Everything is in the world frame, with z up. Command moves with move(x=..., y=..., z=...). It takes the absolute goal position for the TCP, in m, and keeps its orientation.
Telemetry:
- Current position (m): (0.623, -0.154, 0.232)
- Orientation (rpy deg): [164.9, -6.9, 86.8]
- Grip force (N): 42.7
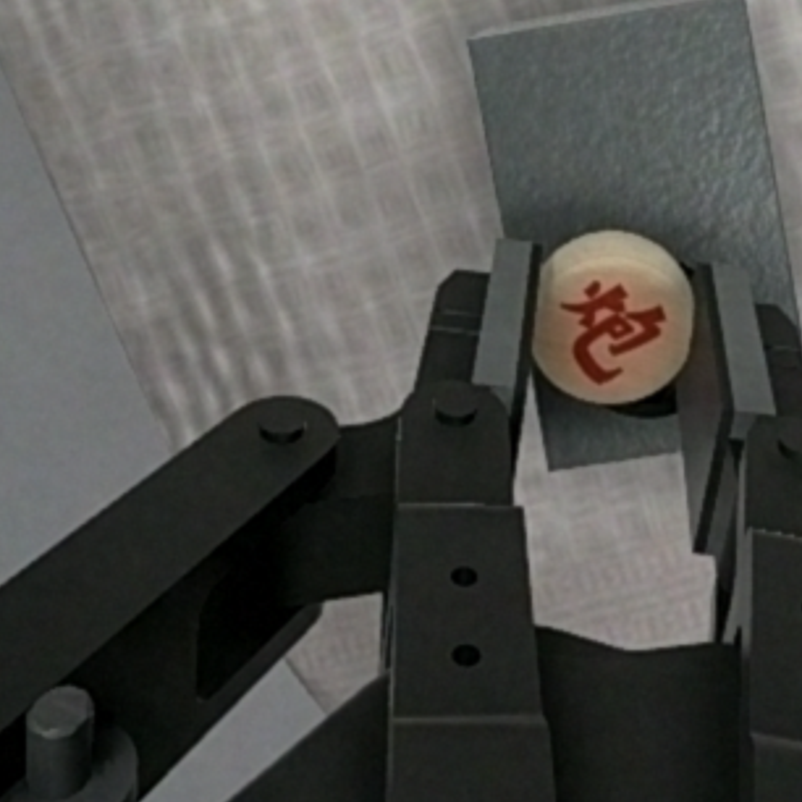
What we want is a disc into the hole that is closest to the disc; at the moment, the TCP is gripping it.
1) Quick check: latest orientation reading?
[164.9, -6.9, 86.8]
